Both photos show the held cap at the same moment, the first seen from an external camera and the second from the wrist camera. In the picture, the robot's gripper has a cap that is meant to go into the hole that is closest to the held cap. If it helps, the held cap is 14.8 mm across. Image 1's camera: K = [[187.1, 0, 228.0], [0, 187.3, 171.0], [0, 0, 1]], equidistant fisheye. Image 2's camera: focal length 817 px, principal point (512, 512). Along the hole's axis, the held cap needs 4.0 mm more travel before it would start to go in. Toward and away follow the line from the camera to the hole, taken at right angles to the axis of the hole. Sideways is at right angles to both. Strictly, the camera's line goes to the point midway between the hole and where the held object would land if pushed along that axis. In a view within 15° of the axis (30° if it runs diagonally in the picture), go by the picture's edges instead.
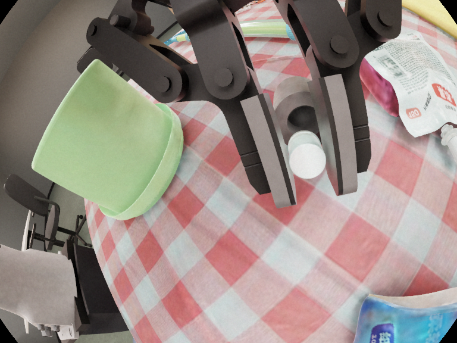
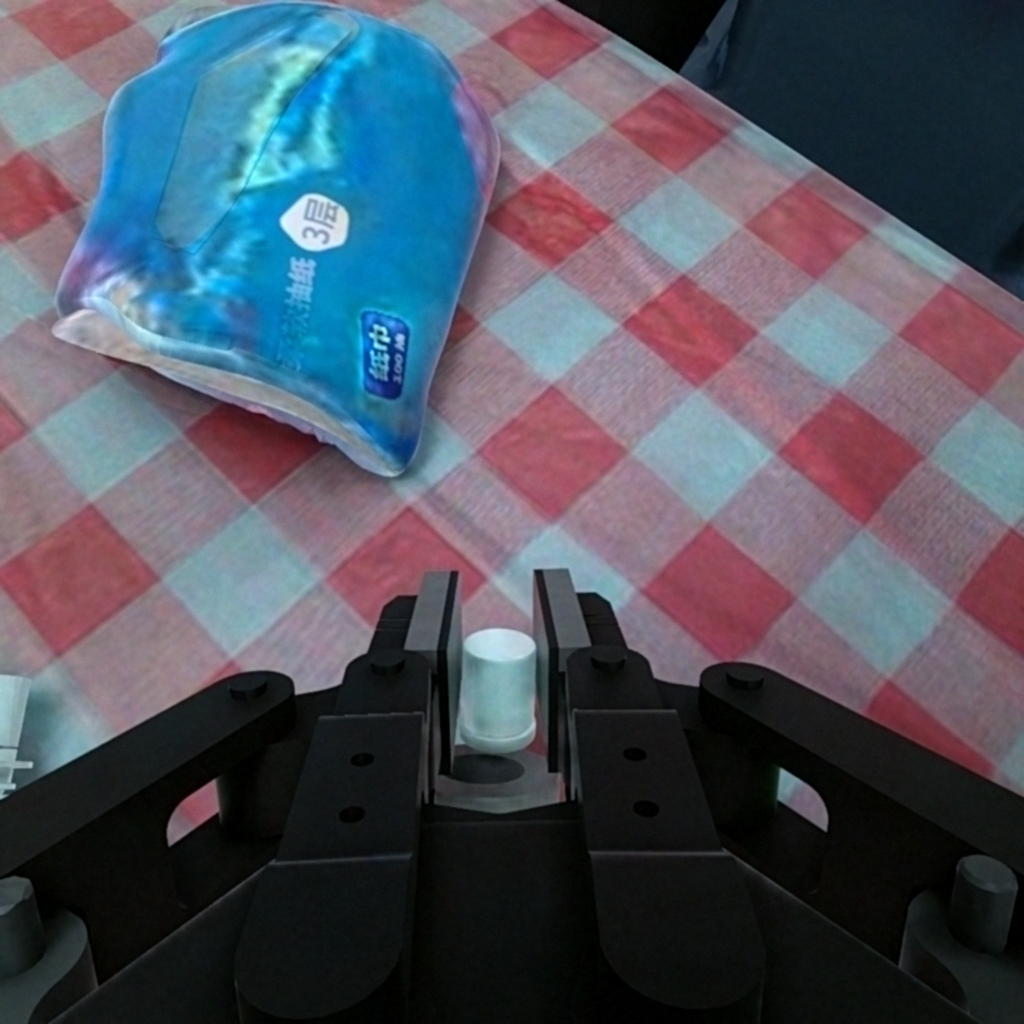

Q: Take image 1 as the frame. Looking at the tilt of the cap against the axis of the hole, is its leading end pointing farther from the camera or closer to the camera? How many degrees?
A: 16 degrees farther
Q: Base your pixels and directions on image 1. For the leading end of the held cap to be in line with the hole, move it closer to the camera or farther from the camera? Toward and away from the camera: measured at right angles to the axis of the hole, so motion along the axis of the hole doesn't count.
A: closer
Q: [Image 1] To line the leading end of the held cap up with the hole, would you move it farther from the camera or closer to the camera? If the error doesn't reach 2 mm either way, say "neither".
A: closer
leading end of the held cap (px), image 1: (304, 146)
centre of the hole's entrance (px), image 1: (304, 122)
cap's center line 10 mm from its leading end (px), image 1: (306, 153)
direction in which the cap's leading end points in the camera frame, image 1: [0.31, -0.41, 0.86]
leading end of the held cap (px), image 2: (496, 731)
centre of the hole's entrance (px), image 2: (481, 768)
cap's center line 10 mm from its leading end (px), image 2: (498, 685)
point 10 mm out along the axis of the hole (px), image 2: (483, 713)
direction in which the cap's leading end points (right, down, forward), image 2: [-0.03, 0.95, 0.30]
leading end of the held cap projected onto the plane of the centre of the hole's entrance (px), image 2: (496, 752)
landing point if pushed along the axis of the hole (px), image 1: (303, 141)
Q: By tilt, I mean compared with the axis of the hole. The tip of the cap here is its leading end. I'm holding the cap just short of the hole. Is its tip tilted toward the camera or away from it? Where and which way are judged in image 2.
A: Away from the camera.
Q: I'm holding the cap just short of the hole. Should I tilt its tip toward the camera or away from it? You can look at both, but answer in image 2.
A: Toward the camera.
